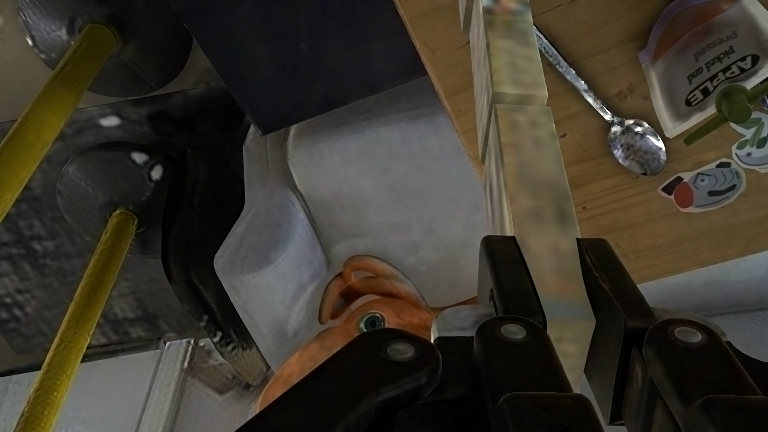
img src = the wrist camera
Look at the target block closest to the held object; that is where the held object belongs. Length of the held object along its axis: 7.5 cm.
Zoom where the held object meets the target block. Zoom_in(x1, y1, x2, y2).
zoom_in(380, 20, 720, 360)
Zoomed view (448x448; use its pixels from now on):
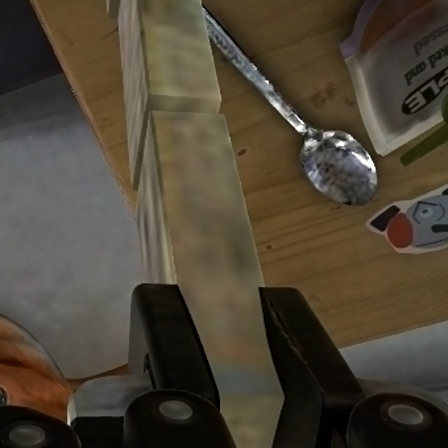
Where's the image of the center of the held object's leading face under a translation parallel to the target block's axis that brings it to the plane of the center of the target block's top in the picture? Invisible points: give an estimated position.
(176, 153)
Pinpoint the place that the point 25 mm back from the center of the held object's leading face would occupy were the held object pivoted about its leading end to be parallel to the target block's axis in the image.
(190, 241)
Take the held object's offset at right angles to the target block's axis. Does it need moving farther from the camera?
No.
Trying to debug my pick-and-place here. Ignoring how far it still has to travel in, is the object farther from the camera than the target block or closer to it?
Farther
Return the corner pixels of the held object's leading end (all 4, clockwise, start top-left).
(149, 109), (225, 112), (205, 212), (134, 209)
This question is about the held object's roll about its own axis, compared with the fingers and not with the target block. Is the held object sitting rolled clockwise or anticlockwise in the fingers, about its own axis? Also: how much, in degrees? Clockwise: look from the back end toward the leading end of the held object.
0°
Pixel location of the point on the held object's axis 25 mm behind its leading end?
(190, 239)
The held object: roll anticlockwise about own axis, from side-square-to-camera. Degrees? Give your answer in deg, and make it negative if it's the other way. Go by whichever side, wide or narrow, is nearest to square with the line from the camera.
-15
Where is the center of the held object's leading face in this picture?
(178, 162)
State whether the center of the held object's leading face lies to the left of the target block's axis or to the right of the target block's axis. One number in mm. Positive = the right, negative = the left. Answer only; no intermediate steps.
0.2
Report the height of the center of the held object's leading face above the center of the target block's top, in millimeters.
3.2 mm
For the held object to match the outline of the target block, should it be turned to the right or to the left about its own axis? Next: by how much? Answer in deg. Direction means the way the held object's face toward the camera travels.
right, 1°
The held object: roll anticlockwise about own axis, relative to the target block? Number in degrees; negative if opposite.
1
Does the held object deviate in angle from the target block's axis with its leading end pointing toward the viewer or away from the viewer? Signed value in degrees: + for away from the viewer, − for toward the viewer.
1
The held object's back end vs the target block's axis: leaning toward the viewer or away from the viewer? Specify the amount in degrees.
toward, 1°
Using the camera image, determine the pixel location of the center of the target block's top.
(175, 147)
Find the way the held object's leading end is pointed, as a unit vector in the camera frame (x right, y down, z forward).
[0.04, -0.64, 0.76]
